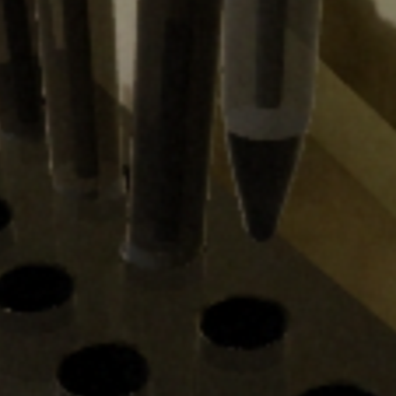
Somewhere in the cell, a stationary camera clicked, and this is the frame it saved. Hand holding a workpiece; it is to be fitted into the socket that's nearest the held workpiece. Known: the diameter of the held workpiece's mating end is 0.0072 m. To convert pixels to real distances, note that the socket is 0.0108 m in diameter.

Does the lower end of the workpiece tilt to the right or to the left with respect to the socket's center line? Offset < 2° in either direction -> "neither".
neither
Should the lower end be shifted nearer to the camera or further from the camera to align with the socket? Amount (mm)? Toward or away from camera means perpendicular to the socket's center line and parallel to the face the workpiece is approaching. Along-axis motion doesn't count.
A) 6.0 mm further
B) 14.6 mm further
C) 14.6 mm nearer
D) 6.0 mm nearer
D
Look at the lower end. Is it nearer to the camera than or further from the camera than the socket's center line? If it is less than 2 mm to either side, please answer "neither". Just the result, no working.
Further
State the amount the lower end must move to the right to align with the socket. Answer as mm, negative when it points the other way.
-1.7
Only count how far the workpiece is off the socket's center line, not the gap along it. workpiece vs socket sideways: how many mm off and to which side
1.7 mm, right
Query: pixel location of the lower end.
x=261, y=237
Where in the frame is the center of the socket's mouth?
x=243, y=321
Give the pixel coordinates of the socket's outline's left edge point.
x=198, y=319
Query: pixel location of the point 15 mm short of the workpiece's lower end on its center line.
x=266, y=121
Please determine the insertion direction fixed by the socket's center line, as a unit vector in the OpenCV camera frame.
[0.03, 0.75, 0.66]
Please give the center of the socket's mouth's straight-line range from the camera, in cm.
15.3 cm
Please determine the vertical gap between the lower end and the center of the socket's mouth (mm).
8.3
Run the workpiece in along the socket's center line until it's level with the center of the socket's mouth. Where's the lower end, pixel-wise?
x=258, y=294
